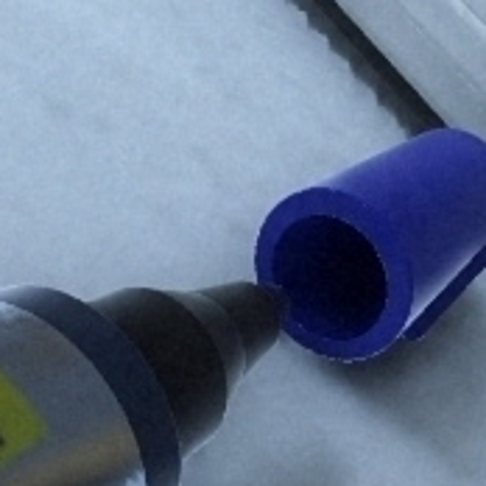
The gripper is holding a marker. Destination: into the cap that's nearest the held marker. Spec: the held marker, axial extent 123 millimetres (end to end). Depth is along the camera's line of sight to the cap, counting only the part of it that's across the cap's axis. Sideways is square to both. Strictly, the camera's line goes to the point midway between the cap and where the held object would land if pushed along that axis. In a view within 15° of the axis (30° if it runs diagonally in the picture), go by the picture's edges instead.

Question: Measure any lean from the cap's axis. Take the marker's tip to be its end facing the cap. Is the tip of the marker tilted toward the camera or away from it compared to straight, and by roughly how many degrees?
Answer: Away from the camera, 7°
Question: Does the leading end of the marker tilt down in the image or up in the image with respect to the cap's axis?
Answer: down
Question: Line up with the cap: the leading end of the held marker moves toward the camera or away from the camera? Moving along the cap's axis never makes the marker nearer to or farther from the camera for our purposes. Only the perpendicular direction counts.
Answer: away
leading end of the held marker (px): (283, 297)
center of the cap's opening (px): (327, 280)
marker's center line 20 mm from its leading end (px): (159, 368)
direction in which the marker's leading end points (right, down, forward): [0.47, -0.40, 0.78]
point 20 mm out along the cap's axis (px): (215, 361)
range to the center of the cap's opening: 8.4 cm
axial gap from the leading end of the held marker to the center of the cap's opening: 9 mm
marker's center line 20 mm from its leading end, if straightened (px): (147, 392)
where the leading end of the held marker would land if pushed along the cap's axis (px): (329, 264)
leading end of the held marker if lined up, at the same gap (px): (281, 313)
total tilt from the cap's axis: 8 degrees
